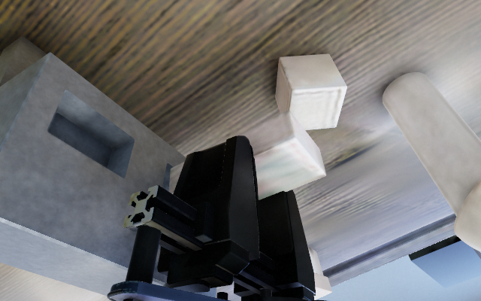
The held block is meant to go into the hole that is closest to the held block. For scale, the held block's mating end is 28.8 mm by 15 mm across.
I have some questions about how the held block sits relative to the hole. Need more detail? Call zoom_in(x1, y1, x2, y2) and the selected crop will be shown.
zoom_in(150, 60, 390, 300)
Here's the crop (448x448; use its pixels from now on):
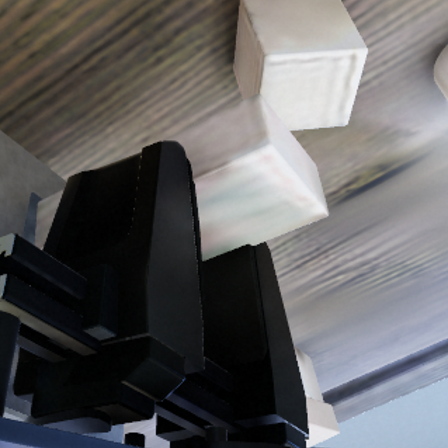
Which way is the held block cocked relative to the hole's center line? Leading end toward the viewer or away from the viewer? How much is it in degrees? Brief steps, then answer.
Leading end at (74, 254)
50 mm back along its center line: (256, 173)
If it were straight, that would be at (260, 197)
The difference has a component of 6.0 px away from the viewer
At about 1.67 px/mm, that's 6.0 / 1.67 = 3.6 mm
Its tail end leans asin(3.6 / 50) = 4° that way, so its leading end points toward the viewer
Answer: 4 degrees toward
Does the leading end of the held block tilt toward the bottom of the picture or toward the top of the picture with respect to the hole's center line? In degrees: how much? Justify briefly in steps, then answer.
Leading end at (74, 254)
50 mm back along its center line: (256, 173)
If it were straight, that would be at (260, 197)
The difference has a component of 24.4 px toward the top of the picture
At about 4.72 px/mm, that's 24.4 / 4.72 = 5.2 mm
Its tail end leans asin(5.2 / 50) = 6° that way, so its leading end points toward the bottom of the picture
Answer: 6 degrees down
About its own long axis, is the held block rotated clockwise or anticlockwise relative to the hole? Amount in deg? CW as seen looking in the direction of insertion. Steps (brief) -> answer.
Across its leading end, its midline runs from (73, 281) to (75, 229)
Matched to the hole, that would run from (73, 281) to (75, 229)
So it's rolled about 0°
Answer: 0 degrees
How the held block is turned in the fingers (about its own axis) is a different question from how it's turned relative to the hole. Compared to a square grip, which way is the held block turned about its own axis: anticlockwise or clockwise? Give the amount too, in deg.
1 degree anticlockwise
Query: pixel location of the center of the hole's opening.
(70, 255)
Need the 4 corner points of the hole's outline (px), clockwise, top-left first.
(31, 190), (113, 250), (107, 316), (17, 261)
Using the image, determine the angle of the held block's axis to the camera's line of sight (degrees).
58
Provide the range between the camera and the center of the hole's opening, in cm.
17.0 cm
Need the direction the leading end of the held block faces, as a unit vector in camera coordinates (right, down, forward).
[-0.84, 0.39, 0.38]
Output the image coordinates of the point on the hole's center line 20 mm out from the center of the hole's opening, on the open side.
(137, 235)
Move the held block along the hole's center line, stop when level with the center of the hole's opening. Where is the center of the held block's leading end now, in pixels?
(70, 255)
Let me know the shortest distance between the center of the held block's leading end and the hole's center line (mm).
0.1
